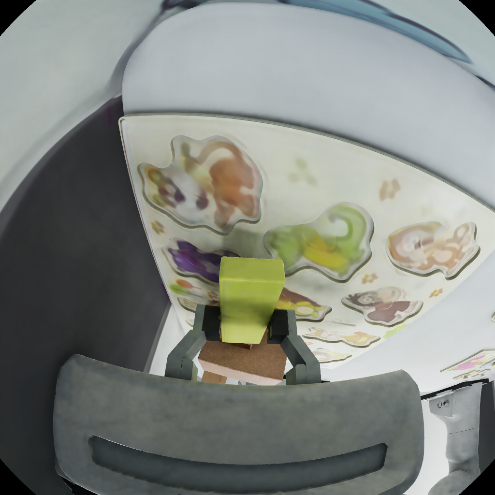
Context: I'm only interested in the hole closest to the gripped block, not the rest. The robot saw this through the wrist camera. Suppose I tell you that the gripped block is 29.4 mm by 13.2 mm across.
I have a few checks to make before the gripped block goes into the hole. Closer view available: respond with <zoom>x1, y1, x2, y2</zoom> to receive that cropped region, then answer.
<zoom>160, 260, 280, 380</zoom>
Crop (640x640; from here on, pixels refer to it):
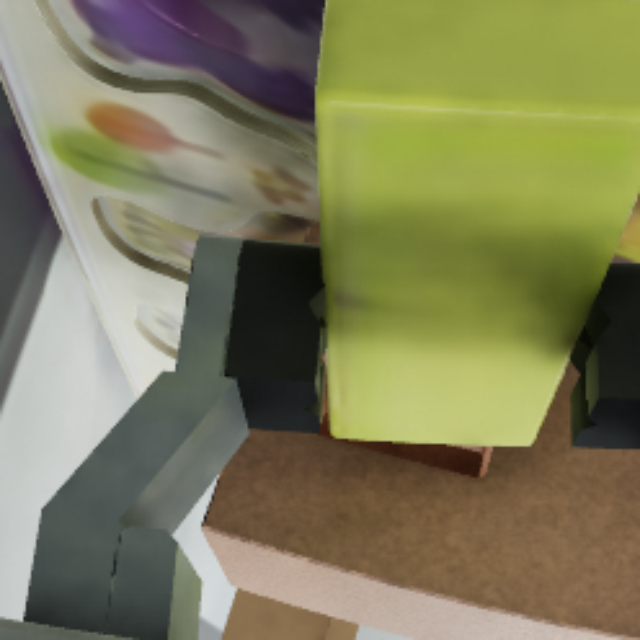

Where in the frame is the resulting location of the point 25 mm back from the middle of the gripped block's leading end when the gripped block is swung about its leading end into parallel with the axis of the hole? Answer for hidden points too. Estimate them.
[445, 342]

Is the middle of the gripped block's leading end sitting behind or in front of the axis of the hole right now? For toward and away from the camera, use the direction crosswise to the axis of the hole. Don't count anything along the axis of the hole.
In front

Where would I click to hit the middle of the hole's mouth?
[401, 415]

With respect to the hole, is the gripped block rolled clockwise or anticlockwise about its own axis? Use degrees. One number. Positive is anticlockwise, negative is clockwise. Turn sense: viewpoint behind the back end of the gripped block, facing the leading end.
+13.1

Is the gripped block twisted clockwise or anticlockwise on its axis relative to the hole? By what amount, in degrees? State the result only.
Anticlockwise, 13.1 degrees

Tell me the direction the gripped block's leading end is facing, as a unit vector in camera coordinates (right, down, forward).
[-0.08, 0.67, 0.74]

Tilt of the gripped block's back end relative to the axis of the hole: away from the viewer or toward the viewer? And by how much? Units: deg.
Away, 0.9 degrees

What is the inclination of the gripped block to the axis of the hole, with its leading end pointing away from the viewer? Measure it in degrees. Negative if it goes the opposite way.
-0.9

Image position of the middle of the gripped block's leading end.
[432, 403]

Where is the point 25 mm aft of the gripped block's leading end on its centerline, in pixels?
[444, 339]

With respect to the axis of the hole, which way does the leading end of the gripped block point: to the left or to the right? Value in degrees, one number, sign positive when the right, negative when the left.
+0.5

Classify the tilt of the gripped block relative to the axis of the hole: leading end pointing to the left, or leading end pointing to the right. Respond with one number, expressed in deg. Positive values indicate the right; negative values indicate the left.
+0.5

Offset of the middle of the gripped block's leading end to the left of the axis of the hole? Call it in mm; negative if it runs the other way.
-4.4

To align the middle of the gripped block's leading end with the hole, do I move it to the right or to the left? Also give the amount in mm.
Left, 4.4 mm

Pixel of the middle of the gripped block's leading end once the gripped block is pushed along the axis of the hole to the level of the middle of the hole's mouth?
[427, 430]
